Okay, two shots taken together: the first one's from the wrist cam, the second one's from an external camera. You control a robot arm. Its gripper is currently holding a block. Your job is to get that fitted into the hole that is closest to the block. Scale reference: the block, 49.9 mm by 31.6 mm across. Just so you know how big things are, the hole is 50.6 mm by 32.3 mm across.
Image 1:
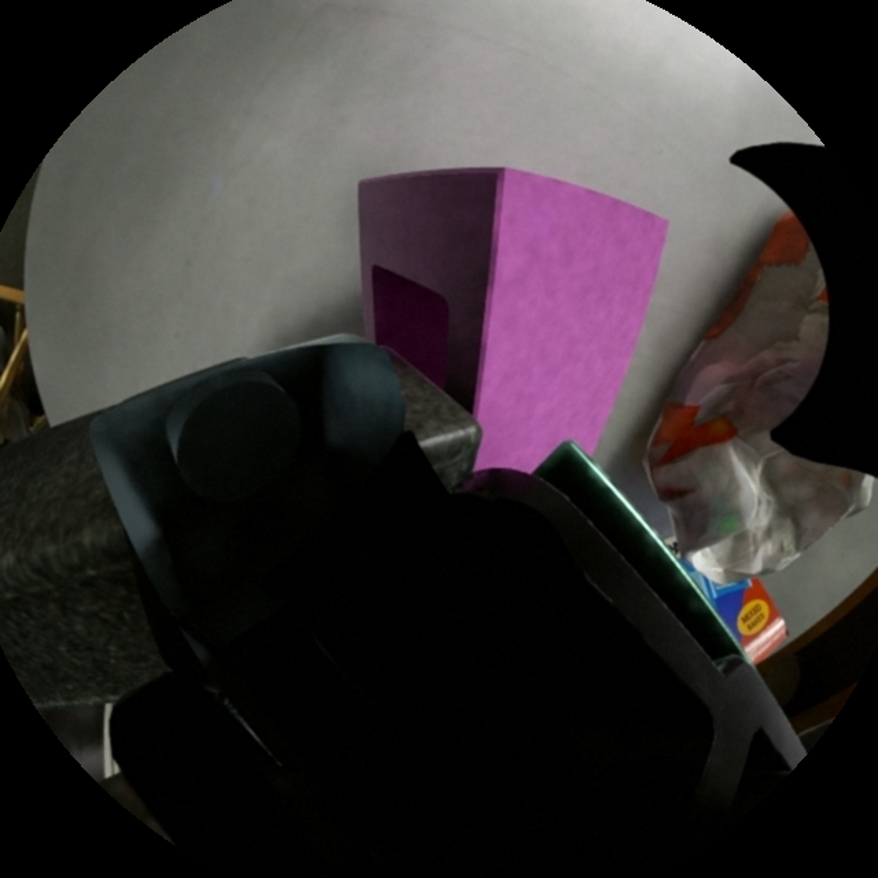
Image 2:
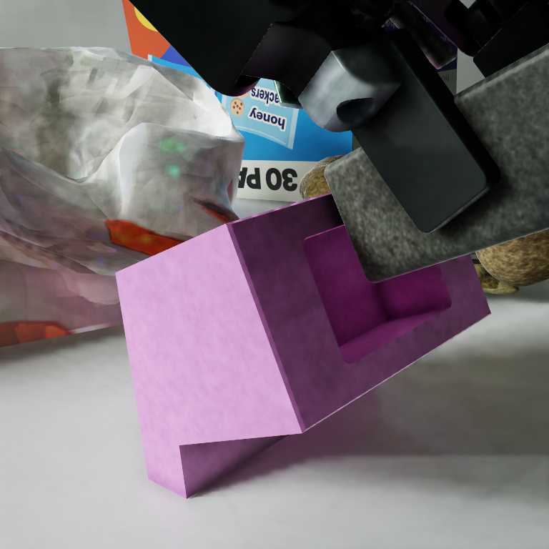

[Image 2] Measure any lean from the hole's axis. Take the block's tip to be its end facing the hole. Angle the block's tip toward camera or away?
toward
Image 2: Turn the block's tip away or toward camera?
toward
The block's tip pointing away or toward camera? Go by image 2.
away
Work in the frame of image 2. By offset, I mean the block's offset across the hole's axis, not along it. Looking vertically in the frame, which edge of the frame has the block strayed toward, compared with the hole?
The top edge
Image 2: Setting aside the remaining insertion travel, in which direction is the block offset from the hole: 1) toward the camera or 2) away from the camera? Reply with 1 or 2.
2
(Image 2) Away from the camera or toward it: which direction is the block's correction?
Toward the camera.
